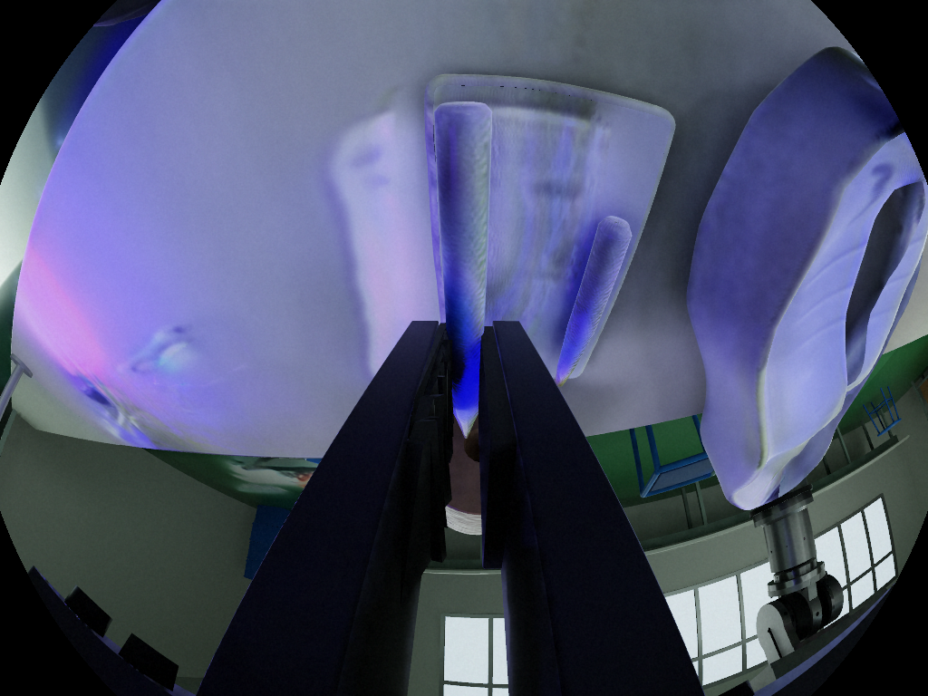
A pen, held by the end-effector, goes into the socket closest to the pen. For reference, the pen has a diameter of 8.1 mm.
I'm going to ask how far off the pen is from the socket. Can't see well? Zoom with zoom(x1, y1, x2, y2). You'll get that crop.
zoom(400, 390, 510, 500)
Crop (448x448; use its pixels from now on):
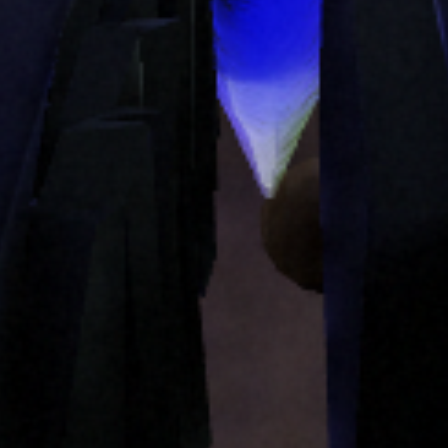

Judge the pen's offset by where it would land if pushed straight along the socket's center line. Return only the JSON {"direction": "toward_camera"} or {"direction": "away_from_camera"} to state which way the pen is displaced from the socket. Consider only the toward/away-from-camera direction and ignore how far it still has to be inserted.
{"direction": "away_from_camera"}

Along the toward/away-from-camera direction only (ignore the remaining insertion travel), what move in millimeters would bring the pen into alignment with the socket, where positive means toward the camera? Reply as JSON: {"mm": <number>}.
{"mm": 2.0}

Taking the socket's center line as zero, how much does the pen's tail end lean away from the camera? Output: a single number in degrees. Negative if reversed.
1
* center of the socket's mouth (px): x=337, y=223
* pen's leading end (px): x=269, y=192
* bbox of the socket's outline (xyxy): [260, 155, 414, 295]
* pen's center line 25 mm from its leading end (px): x=267, y=37
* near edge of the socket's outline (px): x=332, y=296
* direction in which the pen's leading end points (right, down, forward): [0.01, 0.65, 0.76]
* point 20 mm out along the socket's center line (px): x=352, y=116
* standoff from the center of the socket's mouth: 1.0 mm
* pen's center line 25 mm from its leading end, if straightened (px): x=273, y=44
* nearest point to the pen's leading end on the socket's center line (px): x=338, y=219
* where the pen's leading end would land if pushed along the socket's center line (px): x=269, y=196
